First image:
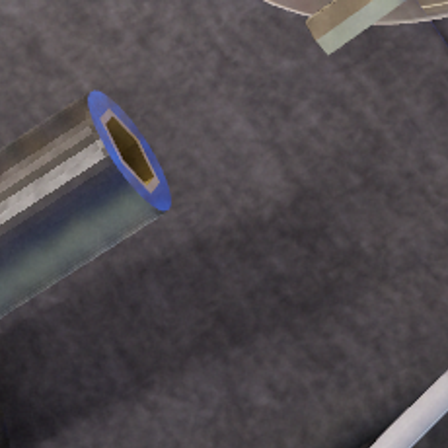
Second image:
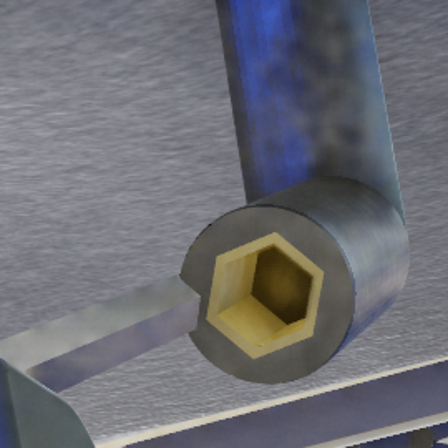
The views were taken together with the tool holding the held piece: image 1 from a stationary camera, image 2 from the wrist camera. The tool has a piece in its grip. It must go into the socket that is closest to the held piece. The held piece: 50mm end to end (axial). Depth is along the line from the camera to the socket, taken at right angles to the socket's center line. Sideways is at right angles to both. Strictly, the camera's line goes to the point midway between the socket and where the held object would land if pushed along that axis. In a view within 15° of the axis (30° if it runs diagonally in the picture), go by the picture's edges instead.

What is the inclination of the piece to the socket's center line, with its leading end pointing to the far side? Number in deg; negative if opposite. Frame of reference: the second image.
-3
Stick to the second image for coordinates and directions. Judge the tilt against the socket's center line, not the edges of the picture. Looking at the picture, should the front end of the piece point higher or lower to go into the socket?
higher
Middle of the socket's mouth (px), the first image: (129, 150)
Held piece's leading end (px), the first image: (317, 37)
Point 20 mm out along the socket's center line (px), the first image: (265, 63)
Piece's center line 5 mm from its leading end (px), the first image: (351, 13)
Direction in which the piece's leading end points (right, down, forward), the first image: [-0.80, 0.55, 0.22]
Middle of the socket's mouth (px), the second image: (264, 296)
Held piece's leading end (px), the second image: (171, 307)
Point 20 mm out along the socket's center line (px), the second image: (211, 328)
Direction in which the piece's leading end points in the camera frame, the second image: [0.36, -0.17, 0.92]
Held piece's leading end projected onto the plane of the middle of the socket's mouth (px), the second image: (246, 267)
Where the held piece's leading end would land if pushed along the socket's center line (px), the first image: (139, 152)
